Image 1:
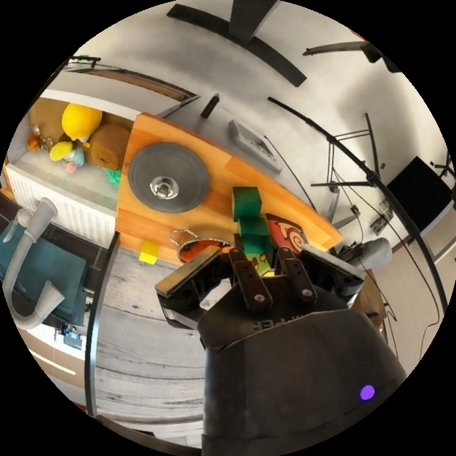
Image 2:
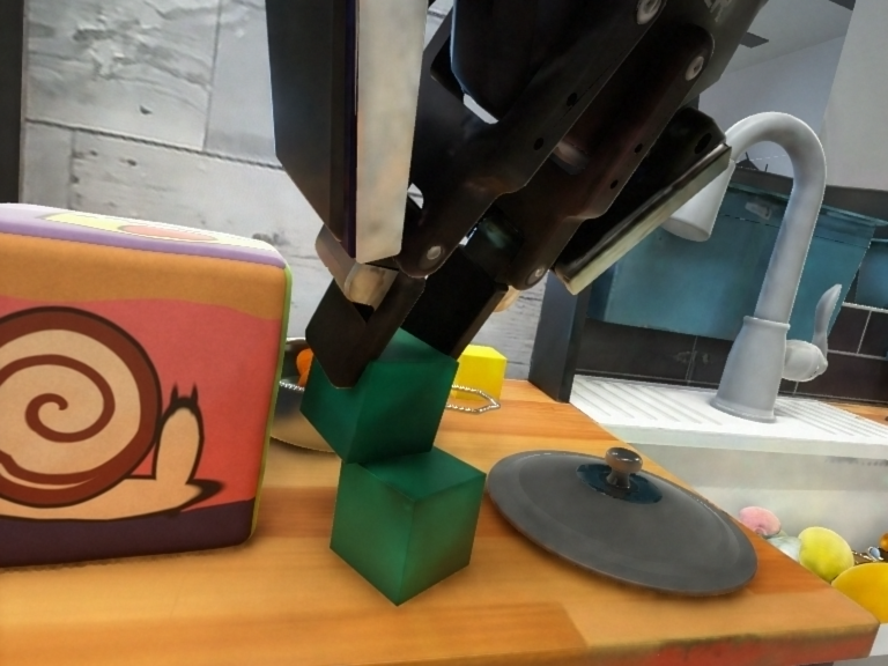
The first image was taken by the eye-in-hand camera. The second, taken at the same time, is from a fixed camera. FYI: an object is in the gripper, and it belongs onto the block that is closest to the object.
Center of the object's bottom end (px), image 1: x=249, y=226
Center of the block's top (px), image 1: x=247, y=213
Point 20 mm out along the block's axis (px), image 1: x=249, y=227
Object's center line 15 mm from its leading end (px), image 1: x=251, y=235
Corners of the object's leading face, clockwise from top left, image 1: x=238, y=215, x=264, y=217, x=258, y=236, x=234, y=234
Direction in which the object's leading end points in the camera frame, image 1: [-0.03, -0.65, 0.76]
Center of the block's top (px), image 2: x=415, y=463
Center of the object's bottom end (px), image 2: x=364, y=431
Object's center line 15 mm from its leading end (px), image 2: x=377, y=386
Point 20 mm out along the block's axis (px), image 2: x=426, y=395
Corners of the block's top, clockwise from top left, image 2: x=341, y=453, x=415, y=435, x=488, y=473, x=414, y=501
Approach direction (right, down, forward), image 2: [-0.16, 0.97, 0.17]
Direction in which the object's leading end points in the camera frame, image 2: [-0.29, 0.92, 0.25]
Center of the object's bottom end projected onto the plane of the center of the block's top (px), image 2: x=363, y=441
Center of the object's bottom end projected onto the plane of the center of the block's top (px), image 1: x=249, y=224

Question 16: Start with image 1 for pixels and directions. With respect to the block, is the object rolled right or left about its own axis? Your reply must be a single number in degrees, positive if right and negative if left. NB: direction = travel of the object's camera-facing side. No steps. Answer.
+7

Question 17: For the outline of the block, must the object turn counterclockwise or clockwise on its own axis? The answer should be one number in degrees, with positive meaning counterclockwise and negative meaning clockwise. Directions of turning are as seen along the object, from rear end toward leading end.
+7

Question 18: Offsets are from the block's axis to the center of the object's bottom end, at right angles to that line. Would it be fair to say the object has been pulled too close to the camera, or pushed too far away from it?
pushed

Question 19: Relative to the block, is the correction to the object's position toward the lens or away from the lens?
Toward the lens

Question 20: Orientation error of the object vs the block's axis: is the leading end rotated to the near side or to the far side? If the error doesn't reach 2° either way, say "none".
Far side

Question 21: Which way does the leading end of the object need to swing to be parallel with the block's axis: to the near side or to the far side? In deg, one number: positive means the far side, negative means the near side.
-9

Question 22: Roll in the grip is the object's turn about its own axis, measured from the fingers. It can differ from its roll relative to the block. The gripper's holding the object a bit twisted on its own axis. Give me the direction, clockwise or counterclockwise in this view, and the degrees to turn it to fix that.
Counterclockwise, 6°

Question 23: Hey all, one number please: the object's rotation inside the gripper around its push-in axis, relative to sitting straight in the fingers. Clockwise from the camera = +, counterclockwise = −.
6°

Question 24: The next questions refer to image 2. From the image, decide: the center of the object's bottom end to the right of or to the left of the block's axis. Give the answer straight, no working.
Left

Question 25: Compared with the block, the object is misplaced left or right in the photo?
Left
